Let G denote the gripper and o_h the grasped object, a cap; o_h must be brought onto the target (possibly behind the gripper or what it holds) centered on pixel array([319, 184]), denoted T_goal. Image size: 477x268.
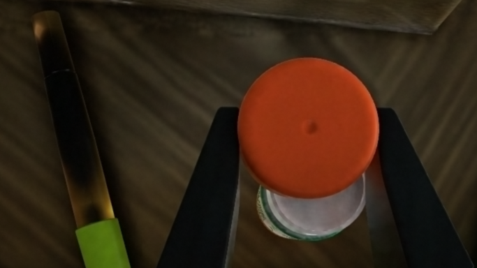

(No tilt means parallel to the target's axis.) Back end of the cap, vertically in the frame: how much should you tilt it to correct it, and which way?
3°, up
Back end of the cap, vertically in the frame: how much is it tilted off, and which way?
3°, down
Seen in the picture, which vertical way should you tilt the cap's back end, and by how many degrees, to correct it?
Up, 3°
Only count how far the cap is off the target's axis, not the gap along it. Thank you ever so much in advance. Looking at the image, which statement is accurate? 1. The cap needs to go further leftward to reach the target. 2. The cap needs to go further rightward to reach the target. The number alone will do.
2
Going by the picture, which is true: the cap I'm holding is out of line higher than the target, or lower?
higher
